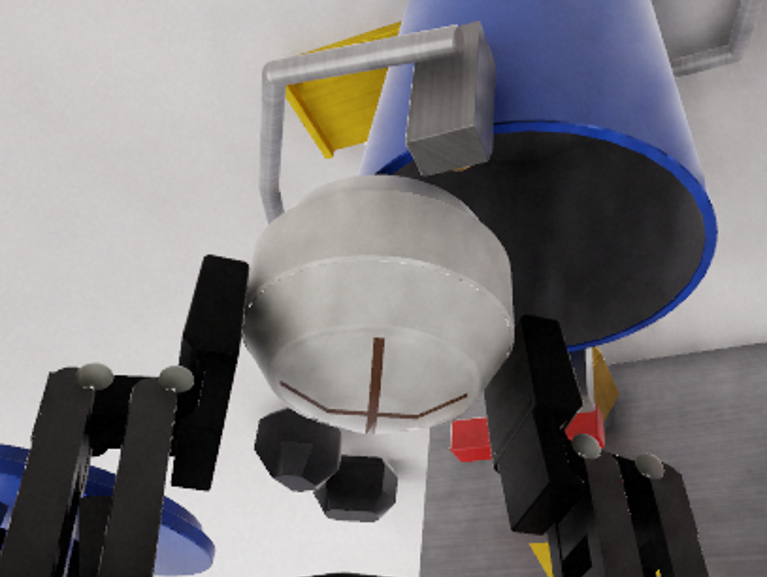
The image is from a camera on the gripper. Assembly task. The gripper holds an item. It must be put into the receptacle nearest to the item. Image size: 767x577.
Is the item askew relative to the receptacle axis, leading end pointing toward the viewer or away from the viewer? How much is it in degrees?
Away, 0.7 degrees

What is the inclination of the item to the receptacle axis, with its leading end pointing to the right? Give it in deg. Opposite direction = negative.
-3.2

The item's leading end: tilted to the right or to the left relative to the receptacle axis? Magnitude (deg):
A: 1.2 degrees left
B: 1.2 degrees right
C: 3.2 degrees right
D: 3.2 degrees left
D

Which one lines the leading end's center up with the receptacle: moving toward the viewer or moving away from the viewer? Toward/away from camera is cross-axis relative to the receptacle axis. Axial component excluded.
Away

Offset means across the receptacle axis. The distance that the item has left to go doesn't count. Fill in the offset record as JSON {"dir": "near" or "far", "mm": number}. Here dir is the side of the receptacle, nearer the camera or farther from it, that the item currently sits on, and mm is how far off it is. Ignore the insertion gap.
{"dir": "near", "mm": 4}

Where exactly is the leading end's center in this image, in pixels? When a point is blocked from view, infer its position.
(381, 245)

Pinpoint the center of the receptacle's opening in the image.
(520, 261)

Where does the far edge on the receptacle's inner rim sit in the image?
(503, 351)

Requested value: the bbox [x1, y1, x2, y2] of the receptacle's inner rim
[351, 132, 704, 350]

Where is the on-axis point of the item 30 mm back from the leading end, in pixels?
(373, 391)

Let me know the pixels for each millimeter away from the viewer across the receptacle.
3.5

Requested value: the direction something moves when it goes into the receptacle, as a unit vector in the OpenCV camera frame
[0.10, -0.86, 0.51]

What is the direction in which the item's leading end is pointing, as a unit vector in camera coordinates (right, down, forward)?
[0.05, -0.85, 0.52]

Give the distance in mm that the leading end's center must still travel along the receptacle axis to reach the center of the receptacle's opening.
1 mm

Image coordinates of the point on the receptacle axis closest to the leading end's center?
(520, 268)

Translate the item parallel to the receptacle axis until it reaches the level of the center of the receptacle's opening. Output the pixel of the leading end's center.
(382, 239)

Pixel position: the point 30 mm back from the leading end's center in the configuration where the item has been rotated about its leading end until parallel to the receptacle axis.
(363, 392)

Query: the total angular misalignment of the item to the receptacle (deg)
3.3 degrees
